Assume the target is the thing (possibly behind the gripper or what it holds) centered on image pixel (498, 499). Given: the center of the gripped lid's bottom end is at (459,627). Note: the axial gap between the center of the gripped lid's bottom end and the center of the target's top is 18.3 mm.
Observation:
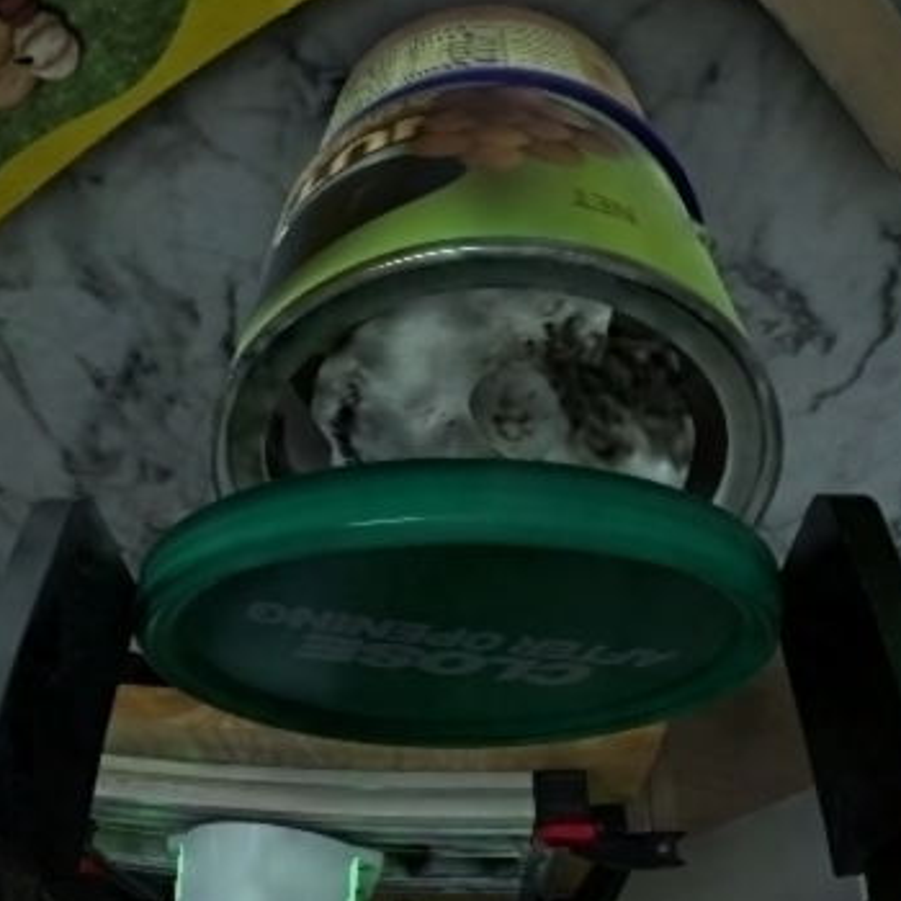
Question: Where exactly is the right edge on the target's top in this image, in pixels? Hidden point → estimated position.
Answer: (777,498)
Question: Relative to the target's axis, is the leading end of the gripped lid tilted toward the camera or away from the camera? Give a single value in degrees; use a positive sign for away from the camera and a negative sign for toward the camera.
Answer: -11
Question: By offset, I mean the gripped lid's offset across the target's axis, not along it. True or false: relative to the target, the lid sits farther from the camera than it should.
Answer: True
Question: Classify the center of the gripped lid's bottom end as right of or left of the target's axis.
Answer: Left
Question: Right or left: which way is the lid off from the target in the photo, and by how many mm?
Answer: Left, 5.6 mm
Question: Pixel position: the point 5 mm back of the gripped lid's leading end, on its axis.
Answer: (459,661)
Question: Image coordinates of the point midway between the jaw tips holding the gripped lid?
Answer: (455,475)
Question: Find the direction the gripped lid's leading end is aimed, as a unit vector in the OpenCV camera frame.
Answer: [0.00, -0.87, 0.49]
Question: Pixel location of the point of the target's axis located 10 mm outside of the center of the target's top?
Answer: (499,554)
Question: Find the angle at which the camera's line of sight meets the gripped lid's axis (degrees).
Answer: 69
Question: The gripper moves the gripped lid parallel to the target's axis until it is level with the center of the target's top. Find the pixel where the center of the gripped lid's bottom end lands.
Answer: (460,524)
